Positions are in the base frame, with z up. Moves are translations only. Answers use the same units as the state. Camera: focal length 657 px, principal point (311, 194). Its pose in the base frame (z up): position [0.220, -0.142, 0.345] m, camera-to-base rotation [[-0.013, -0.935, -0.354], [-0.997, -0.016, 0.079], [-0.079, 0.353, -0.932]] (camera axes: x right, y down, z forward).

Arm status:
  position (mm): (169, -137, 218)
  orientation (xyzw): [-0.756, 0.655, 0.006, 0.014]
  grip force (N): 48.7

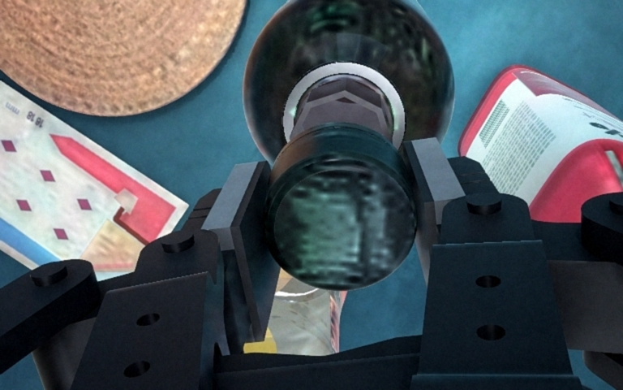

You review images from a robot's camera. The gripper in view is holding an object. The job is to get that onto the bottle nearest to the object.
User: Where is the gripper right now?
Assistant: (169, -137, 218)
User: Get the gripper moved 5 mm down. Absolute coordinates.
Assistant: (169, -137, 213)
